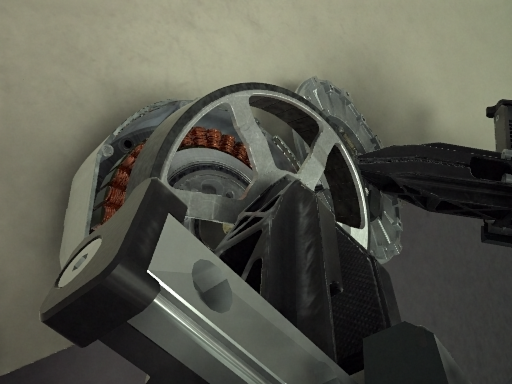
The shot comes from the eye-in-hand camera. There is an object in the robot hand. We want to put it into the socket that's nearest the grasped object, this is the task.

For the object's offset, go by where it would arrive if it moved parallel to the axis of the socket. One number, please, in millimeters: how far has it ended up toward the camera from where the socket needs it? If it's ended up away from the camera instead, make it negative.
-2.4 mm

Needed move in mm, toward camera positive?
2.4 mm

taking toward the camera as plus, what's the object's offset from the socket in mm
-2.4 mm

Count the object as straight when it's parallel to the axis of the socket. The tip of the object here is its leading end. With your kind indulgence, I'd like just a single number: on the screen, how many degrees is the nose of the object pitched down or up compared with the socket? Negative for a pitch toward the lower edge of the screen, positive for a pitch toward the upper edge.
+8°

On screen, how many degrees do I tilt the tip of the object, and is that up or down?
8°, down

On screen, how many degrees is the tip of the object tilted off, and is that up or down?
8°, up
